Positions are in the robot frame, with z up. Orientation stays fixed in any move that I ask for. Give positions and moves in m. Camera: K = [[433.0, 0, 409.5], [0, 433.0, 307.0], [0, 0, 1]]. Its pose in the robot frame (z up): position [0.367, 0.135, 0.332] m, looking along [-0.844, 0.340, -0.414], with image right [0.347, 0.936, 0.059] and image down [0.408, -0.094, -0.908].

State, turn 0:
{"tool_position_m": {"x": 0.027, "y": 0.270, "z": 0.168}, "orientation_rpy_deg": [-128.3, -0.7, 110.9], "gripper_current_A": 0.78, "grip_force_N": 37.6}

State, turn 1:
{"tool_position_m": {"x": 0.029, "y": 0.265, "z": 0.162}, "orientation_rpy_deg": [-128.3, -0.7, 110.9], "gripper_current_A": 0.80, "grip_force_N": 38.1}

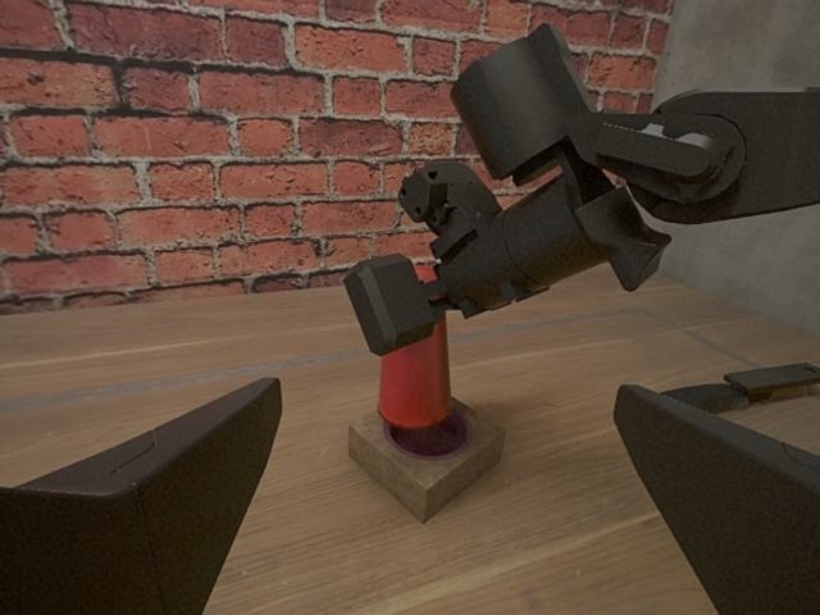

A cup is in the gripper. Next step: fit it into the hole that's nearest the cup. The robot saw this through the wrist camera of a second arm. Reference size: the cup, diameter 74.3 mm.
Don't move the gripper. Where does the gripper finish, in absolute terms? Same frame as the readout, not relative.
{"x": 0.029, "y": 0.265, "z": 0.162}

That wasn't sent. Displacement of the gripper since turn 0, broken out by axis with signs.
{"x": 0.002, "y": -0.005, "z": -0.006}
